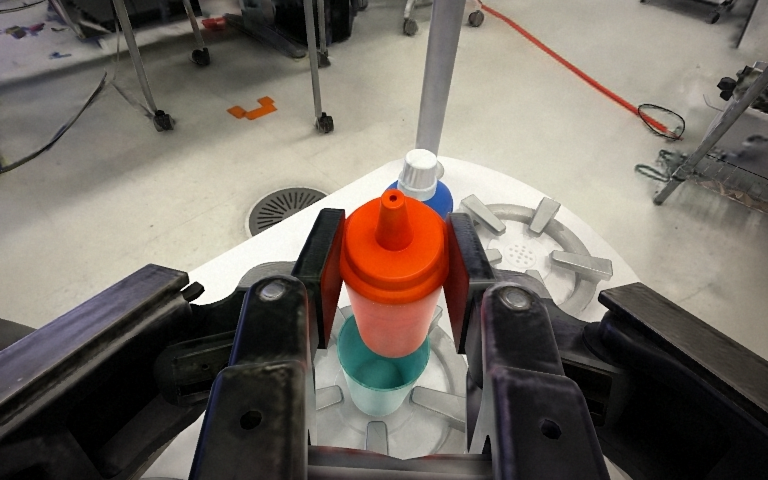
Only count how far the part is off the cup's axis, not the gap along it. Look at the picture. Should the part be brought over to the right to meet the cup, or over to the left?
left
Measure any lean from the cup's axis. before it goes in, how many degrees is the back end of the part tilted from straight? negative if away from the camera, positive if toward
+13°
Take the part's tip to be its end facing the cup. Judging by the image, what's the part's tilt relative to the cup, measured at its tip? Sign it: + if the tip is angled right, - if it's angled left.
2°
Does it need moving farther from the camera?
No.
